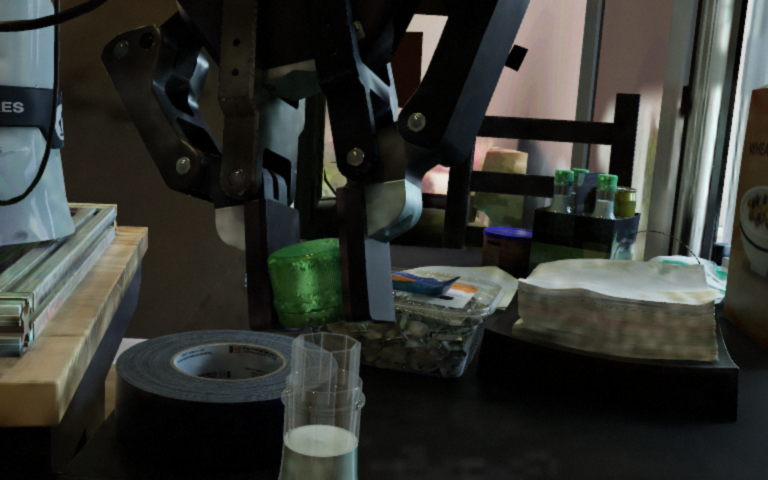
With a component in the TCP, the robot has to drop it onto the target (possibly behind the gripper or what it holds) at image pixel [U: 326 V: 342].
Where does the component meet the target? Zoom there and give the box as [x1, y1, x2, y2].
[220, 190, 430, 400]
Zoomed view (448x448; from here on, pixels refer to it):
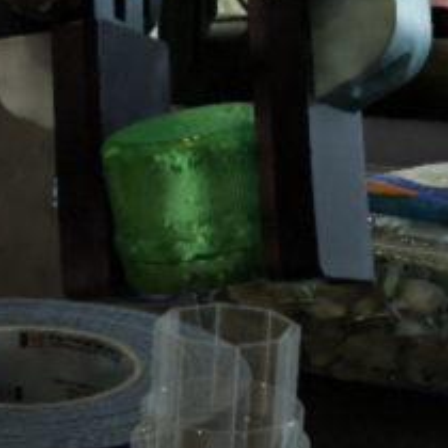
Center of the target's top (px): [227, 324]
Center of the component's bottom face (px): [218, 263]
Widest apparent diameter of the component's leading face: 187 px
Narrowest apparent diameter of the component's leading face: 48 px
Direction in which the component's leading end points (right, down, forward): [0.17, 0.97, 0.18]
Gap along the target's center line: 11.3 mm
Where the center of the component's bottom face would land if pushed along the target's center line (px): [214, 344]
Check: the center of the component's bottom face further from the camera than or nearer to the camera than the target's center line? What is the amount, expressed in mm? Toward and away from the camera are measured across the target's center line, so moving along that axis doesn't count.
Nearer, 9.1 mm
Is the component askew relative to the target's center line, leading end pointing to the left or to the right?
Right
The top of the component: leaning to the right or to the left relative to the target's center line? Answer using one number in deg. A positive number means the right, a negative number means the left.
-14
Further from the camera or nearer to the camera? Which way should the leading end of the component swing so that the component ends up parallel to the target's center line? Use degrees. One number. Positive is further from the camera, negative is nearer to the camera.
0
